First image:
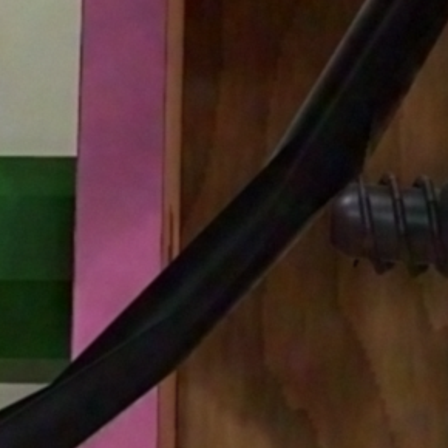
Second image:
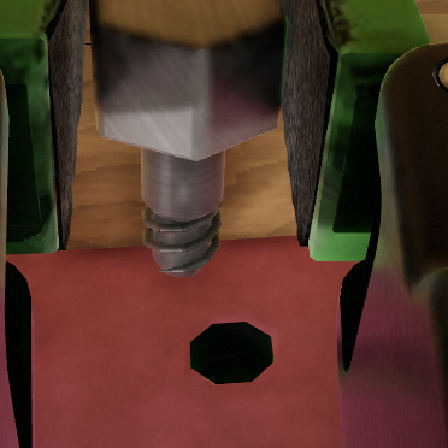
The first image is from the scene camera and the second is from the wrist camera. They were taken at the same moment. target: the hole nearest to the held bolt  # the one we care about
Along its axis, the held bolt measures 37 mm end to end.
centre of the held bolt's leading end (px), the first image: (330, 219)
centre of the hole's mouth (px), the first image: (170, 269)
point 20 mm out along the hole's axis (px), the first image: (382, 270)
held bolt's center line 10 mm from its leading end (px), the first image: (435, 227)
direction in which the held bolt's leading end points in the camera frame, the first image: [-0.99, -0.08, 0.12]
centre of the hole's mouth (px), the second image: (231, 347)
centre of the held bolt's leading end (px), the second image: (180, 265)
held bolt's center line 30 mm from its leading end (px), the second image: (185, 55)
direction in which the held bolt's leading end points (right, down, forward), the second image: [-0.06, 0.82, 0.57]
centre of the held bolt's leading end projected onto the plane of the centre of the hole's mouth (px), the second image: (188, 348)
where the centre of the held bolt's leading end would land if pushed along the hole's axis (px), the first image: (172, 218)

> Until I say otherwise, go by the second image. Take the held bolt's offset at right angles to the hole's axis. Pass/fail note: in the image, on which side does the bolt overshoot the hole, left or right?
Left

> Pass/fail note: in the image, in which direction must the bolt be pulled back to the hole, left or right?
Right

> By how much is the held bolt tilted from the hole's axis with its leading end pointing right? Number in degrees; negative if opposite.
-5

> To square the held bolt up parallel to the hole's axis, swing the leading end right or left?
right

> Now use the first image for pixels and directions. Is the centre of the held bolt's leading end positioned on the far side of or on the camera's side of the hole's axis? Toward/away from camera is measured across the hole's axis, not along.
far side

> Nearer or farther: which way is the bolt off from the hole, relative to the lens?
Farther
